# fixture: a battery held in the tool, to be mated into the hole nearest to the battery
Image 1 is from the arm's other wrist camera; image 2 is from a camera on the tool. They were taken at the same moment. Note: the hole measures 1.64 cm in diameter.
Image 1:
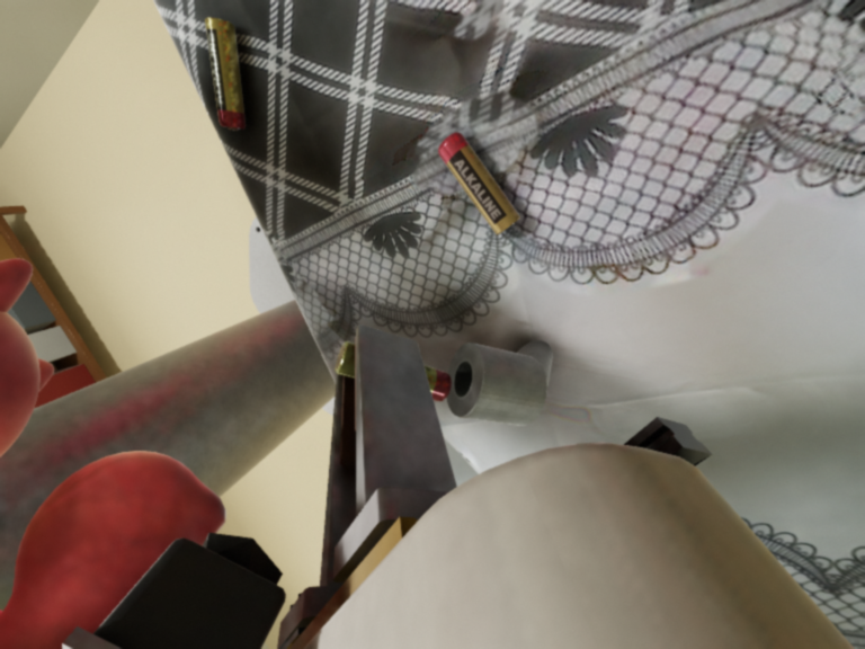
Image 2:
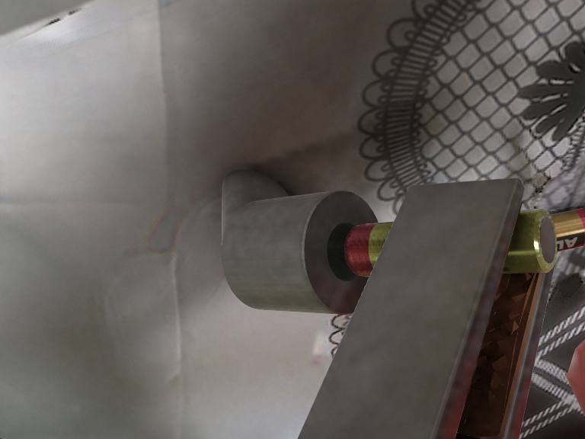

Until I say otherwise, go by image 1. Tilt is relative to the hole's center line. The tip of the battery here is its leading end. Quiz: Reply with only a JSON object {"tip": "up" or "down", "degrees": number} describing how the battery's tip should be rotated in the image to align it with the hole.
{"tip": "up", "degrees": 6}
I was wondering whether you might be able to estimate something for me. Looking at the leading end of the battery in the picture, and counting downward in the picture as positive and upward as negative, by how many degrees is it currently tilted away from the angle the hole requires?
+6°
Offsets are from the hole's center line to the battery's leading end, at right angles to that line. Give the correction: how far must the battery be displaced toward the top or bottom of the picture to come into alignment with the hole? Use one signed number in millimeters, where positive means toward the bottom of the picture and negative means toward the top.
-5 mm
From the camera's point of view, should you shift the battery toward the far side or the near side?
The near side
